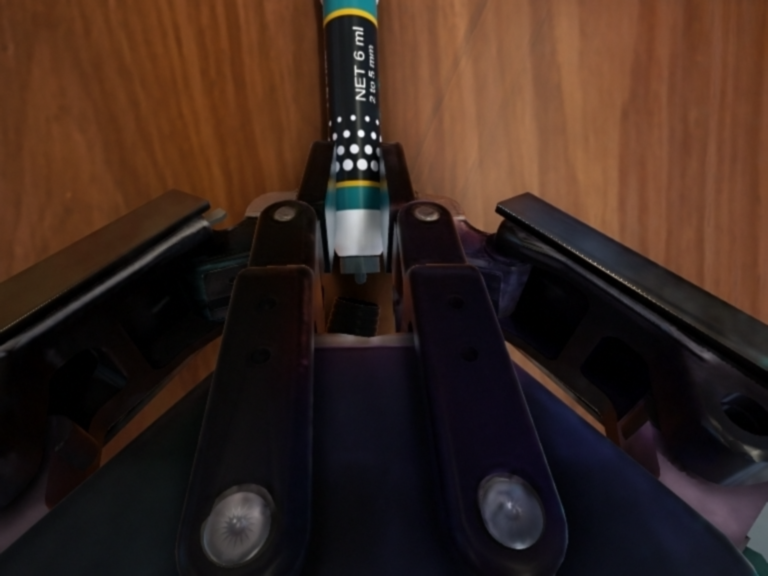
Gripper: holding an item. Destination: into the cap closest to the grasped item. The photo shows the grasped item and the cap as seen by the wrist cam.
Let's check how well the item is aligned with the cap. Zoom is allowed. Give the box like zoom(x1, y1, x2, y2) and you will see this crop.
zoom(260, 160, 470, 370)
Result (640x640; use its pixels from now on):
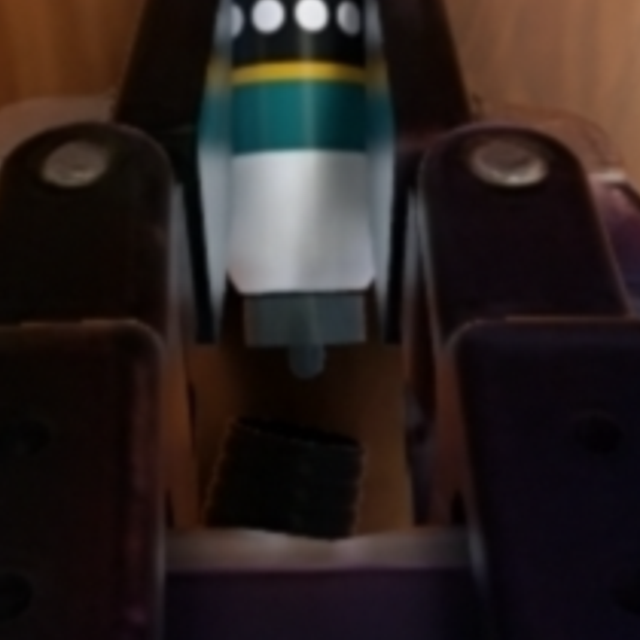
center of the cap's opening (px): (298, 432)
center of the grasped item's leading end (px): (307, 377)
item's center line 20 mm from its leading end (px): (299, 189)
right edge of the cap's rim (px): (362, 445)
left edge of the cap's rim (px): (233, 419)
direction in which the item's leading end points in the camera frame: [0.04, 1.00, 0.07]
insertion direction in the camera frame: [-0.20, 0.98, 0.07]
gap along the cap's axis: 0.60 cm
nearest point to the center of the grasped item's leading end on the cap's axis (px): (309, 378)
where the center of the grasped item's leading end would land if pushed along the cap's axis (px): (296, 432)
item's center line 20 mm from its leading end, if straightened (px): (344, 193)
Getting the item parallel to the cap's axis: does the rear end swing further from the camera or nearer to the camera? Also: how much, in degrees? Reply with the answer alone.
1° nearer
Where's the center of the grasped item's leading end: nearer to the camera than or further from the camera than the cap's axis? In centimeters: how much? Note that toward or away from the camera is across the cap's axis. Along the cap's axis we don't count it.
Can't tell exactly from this view: somewhere between 0.40 cm nearer and 0.80 cm further. I'd look again from closer, or from another side.
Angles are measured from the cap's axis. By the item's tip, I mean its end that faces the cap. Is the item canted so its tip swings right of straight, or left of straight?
Right
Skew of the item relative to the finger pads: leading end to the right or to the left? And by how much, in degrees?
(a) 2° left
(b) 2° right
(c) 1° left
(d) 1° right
b
